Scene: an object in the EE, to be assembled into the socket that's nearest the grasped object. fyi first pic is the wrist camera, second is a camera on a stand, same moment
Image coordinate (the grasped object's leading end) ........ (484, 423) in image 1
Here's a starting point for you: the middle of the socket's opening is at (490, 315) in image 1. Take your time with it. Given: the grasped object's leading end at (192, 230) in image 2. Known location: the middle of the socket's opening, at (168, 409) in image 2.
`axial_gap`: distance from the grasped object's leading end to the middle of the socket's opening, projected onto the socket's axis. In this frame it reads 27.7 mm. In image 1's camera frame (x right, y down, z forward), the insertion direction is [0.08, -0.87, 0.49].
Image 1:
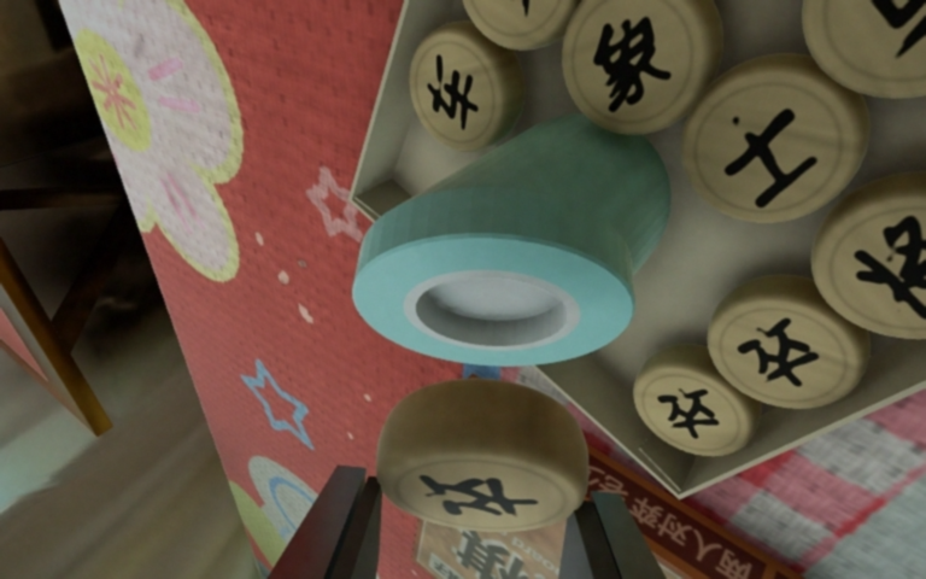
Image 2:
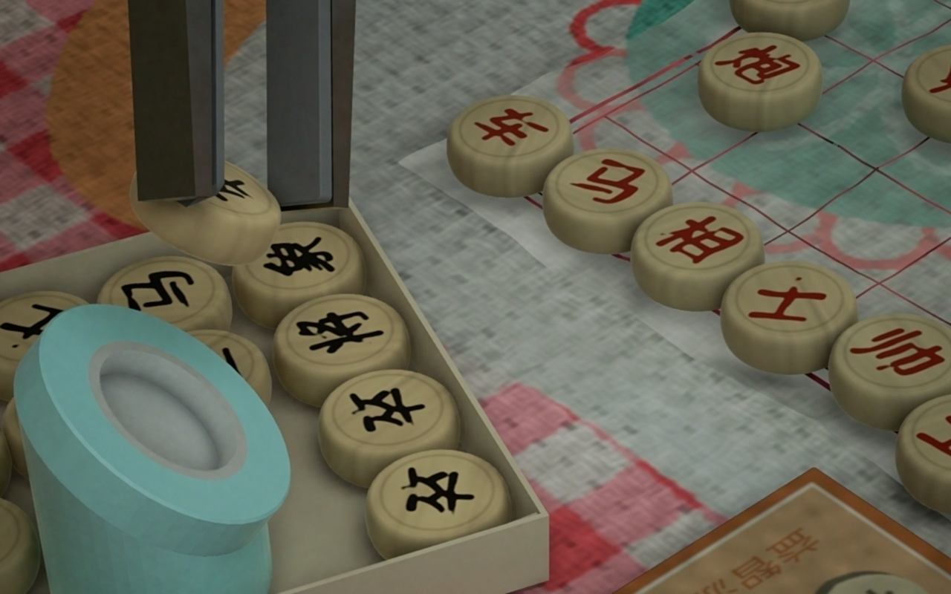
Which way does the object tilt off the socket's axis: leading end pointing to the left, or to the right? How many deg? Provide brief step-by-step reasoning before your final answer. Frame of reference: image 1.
Leading end at (484, 423)
10 mm back along its center line: (479, 491)
If it were straight, that would be at (480, 496)
The difference has a component of 0.6 px to the left
At about 7.47 px/mm, that's 0.6 / 7.47 = 0.1 mm
Its rear end leans asin(0.1 / 10) = 1° that way, so its leading end points to the right
Answer: right, 1 degree
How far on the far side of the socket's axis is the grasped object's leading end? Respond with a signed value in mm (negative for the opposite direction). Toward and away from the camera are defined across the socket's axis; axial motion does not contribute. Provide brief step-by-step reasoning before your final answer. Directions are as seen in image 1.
Image 1: leading end at (484, 423), socket at (490, 315)
Image 2: leading end at (192, 230), socket at (168, 409)
Let g be the gap along the axis, d the offset away from image 1's camera, and s the offset to the right in image 1
s ≈ -0.1 mm
In image 1 it looks 15.6 mm out along the axis: 0.89 g + 0.45 d = 15.6
In image 2 it looks -17.4 mm across the axis (right is positive): 0.85 d + 0.53 s = -17.4
Solving: g = 27.8 mm, d = -20.4 mm
Answer: -20.4
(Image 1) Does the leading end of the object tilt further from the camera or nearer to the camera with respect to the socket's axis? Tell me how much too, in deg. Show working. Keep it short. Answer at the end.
If it were straight, the object would be seen about 74° from end-on
It's seen about 62° from end-on
Its rear end leans 74 - 62 = 12° nearer to the camera, so its leading end points further from the camera
Answer: further, 12 degrees
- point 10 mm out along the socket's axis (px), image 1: (488, 362)
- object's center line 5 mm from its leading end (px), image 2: (203, 208)
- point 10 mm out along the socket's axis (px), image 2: (197, 374)
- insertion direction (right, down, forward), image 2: [-0.57, 0.68, 0.45]
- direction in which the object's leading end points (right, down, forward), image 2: [-0.43, 0.83, 0.35]
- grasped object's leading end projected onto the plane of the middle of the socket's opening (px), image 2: (115, 330)
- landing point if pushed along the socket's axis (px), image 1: (493, 261)
